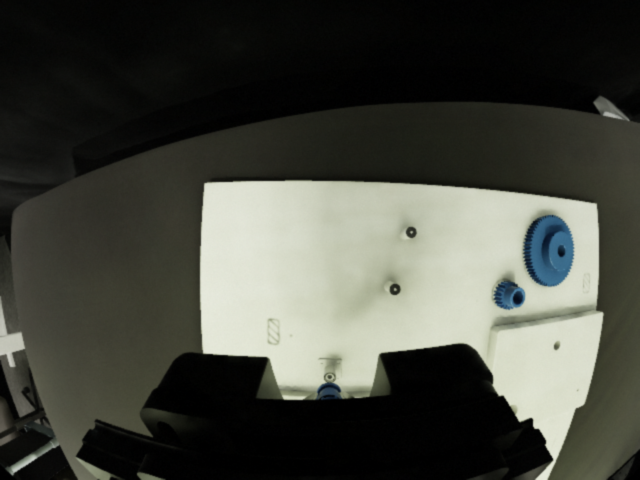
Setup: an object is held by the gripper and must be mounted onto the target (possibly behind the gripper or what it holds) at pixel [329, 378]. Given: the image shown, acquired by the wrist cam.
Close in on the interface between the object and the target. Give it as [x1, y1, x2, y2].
[280, 330, 380, 430]
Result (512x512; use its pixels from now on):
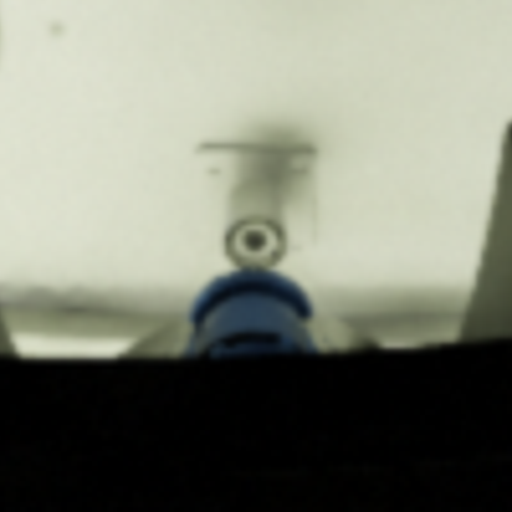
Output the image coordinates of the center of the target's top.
x=255, y=246
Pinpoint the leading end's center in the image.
x=251, y=320
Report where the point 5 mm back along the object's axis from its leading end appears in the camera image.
x=252, y=340
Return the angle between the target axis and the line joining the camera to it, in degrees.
25°
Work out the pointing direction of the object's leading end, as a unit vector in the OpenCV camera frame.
[0.01, 0.04, 1.00]
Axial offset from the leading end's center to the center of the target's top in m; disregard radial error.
0.0314 m
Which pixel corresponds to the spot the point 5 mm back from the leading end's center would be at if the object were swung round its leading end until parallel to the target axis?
x=251, y=340
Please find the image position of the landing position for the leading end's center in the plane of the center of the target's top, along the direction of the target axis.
x=251, y=215
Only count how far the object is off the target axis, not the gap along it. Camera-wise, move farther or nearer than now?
Farther
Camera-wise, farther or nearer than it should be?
Nearer
